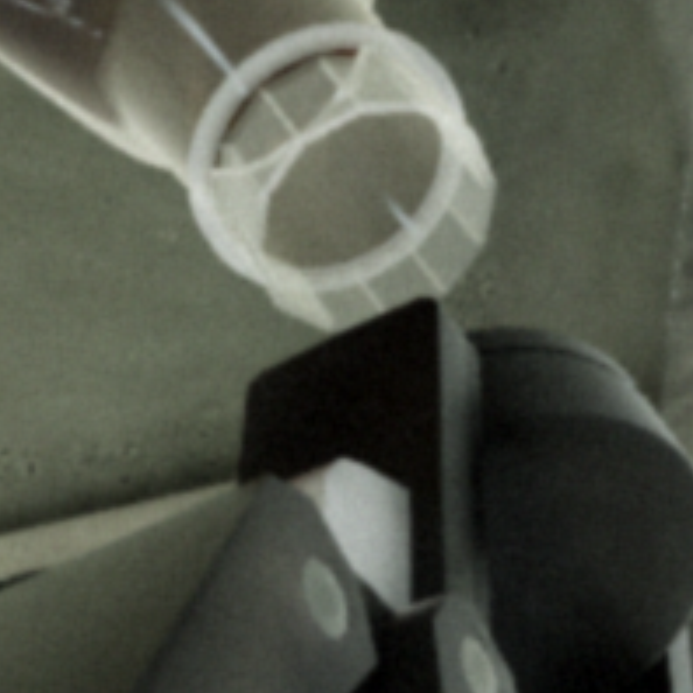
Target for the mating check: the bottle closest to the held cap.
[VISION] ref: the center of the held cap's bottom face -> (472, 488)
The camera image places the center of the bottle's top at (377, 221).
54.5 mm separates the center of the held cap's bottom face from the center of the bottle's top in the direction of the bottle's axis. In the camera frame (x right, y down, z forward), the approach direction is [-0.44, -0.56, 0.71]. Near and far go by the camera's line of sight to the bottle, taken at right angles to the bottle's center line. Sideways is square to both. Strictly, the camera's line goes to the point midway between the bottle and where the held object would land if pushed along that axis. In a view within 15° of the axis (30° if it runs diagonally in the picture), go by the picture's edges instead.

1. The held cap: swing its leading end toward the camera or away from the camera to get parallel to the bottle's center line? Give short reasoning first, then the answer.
If it were straight, the held cap would be seen about 45° from end-on
It's seen about 40° from end-on
Its back end leans 45 - 40 = 5° toward the camera, so its leading end points away from the camera
Answer: Toward

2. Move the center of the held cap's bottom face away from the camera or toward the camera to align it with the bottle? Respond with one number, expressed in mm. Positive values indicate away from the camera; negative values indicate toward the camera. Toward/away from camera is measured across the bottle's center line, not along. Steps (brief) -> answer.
Leading end at (472, 488), bottle at (377, 221)
Gap along the axis ≈ 54.5 mm
Pushed straight on, it lands at (294, 236)
Its miss has a component of 37.5 px toward the camera
Scale that way ≈ 6.55 px/mm
Offset = 37.5 / 6.55 = 5.7 mm
Answer: 5.7

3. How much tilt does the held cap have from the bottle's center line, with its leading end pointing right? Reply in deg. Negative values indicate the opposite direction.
4
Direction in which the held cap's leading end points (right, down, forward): [-0.34, -0.53, 0.78]
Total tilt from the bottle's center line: 7 degrees
